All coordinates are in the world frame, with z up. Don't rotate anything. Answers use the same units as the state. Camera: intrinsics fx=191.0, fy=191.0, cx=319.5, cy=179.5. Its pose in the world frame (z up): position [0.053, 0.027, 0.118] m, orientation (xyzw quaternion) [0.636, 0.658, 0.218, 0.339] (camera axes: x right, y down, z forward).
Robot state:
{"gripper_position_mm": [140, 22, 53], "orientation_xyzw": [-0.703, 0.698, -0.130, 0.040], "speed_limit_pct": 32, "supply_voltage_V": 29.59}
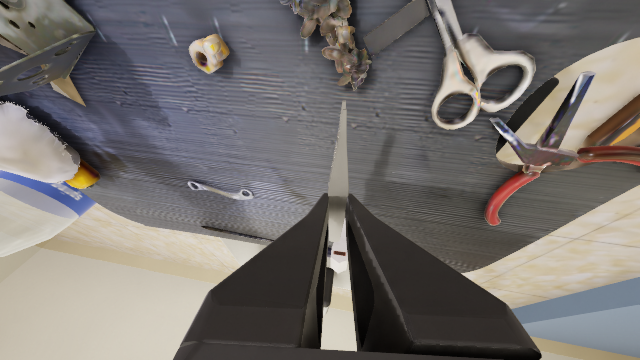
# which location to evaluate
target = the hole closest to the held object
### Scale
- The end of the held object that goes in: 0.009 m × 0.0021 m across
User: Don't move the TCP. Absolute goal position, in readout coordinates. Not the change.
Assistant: [140, 22, 53]

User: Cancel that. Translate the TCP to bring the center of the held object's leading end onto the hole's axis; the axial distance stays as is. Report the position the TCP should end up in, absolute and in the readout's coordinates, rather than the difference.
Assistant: [140, 27, 50]
